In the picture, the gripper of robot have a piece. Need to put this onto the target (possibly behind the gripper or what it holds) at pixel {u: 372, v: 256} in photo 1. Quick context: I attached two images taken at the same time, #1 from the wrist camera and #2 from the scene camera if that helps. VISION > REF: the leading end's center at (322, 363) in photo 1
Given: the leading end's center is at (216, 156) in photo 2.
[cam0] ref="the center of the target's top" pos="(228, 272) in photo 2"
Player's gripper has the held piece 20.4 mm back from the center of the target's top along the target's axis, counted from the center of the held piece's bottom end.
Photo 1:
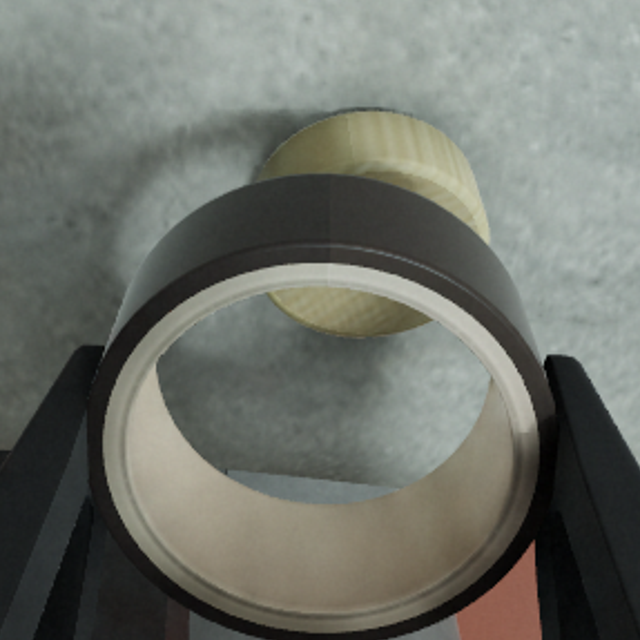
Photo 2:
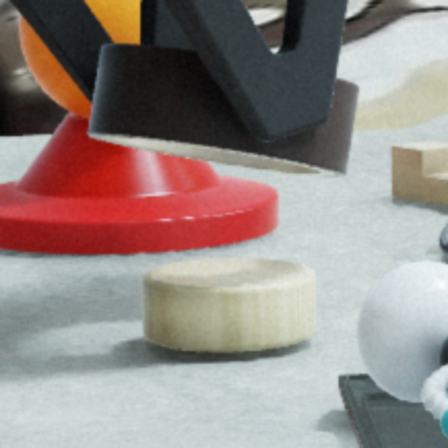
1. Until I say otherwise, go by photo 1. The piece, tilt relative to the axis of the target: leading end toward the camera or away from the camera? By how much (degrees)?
Away, 15°
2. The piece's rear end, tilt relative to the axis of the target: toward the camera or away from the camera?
Toward
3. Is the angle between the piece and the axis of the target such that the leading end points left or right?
Right
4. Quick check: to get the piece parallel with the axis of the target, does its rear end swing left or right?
Right
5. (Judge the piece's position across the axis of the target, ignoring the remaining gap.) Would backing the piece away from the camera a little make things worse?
No
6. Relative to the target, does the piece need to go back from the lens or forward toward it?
Back from the lens, 3.6 mm.
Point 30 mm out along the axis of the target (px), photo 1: (404, 442)
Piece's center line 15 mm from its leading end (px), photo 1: (320, 446)
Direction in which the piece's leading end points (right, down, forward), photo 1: [0.03, -0.29, 0.96]
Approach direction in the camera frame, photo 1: [-0.06, -0.52, 0.85]
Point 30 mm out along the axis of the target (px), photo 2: (224, 111)
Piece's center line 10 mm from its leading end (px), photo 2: (225, 103)
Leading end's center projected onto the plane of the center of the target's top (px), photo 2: (219, 264)
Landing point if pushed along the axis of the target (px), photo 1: (310, 244)
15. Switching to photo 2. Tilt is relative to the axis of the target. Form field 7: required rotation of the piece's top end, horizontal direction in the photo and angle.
Left, 10°
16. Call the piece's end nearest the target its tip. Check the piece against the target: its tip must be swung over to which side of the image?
Right
